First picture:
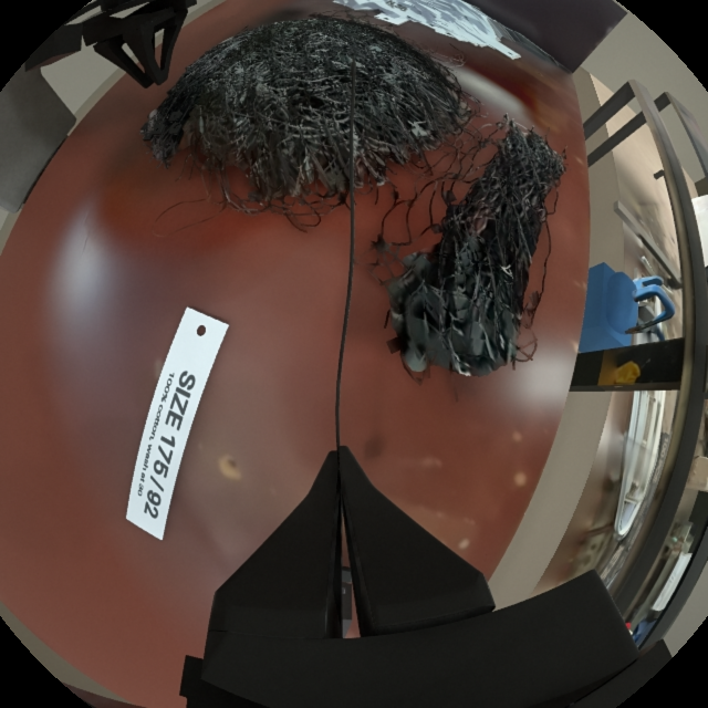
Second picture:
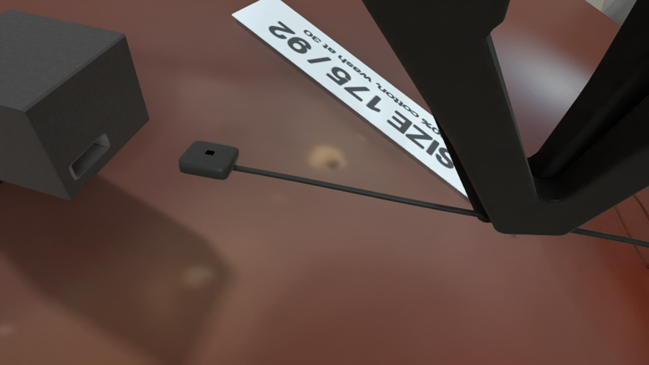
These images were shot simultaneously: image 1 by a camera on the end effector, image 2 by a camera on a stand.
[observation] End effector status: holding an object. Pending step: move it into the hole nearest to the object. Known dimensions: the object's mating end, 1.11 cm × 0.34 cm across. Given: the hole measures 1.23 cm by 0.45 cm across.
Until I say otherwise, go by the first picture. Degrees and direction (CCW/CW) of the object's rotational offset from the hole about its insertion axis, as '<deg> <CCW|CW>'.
15 CW

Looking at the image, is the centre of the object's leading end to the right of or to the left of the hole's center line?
Right

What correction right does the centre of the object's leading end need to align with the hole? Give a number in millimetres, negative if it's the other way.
-2.1

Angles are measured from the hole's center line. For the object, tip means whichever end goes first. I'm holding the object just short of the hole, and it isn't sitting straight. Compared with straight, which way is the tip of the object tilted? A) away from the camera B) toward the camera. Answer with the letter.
B

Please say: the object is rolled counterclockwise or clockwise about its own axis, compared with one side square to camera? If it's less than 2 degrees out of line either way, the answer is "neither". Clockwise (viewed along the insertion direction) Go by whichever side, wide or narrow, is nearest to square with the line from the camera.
Clockwise

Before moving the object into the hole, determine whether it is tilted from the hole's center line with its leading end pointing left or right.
Right

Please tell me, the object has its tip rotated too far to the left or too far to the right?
Too far to the right.

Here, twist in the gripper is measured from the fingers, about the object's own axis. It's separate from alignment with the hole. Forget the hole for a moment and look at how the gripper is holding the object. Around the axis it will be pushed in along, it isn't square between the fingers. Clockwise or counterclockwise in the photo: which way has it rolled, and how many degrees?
clockwise, 18 degrees

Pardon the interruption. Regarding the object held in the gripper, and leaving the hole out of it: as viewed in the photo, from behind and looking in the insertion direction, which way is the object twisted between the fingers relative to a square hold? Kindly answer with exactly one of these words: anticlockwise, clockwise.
clockwise

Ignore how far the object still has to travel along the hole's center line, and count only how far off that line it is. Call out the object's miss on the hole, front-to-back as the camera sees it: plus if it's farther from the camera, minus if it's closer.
-9.5 mm

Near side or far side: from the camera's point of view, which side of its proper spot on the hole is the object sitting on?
Near side
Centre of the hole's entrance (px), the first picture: [334, 589]
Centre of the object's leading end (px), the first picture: [341, 579]
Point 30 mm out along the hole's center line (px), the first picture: [341, 563]
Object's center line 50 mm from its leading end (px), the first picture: [341, 512]
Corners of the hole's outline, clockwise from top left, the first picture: [324, 585], [345, 587], [345, 593], [324, 591]
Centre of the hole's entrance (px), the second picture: [90, 156]
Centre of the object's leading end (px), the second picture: [185, 154]
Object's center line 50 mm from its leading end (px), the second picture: [409, 198]
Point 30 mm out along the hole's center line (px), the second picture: [199, 185]
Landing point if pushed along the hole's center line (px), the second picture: [75, 126]
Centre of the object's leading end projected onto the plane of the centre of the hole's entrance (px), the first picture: [335, 603]

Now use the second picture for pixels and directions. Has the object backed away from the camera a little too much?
No

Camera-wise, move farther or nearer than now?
Farther

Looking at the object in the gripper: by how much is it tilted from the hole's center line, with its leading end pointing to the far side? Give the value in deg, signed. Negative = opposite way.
-7

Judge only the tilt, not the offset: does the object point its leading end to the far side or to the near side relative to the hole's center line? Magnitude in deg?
Near side, 7 degrees
